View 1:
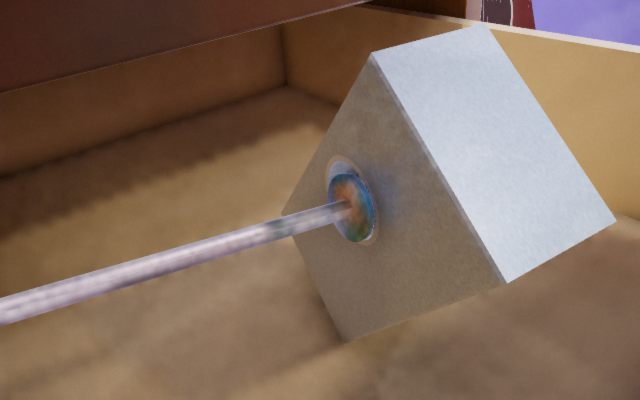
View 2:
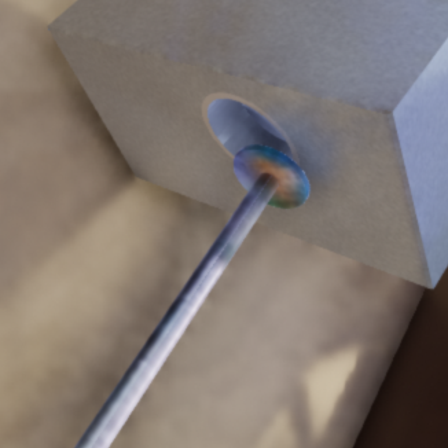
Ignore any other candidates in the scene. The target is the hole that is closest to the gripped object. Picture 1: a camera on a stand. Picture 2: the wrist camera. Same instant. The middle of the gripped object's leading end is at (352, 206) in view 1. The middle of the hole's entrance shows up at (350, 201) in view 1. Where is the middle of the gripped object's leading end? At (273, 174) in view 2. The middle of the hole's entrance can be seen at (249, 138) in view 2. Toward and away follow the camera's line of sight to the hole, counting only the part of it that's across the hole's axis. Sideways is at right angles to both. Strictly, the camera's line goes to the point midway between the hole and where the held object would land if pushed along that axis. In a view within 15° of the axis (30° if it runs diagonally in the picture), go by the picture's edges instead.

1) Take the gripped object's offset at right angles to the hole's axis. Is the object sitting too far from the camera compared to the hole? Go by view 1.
No

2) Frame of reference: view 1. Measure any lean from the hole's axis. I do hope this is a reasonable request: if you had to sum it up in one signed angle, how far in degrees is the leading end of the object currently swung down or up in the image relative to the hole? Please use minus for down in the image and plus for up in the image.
-5°

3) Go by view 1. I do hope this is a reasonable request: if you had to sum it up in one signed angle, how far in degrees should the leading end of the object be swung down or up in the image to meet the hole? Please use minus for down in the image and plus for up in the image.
+5°

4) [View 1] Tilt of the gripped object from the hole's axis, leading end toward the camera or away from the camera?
Away

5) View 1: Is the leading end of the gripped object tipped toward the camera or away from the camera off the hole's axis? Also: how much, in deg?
Away, 7 degrees

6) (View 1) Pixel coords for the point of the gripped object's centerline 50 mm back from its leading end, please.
(169, 261)

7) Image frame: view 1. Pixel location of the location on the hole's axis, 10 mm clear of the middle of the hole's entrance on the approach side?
(321, 212)

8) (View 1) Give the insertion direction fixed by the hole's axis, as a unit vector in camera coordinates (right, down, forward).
[0.85, -0.33, 0.40]

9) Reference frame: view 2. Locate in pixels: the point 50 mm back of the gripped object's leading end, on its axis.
(152, 356)

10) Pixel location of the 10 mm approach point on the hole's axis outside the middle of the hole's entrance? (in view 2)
(224, 168)

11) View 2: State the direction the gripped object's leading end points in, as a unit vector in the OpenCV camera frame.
[0.44, -0.68, 0.58]

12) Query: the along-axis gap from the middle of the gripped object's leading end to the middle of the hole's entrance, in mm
4.9 mm

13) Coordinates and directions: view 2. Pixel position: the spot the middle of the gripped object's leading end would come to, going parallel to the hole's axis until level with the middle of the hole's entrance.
(285, 159)

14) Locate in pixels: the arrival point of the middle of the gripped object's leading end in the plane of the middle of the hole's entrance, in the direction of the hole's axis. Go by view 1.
(367, 200)
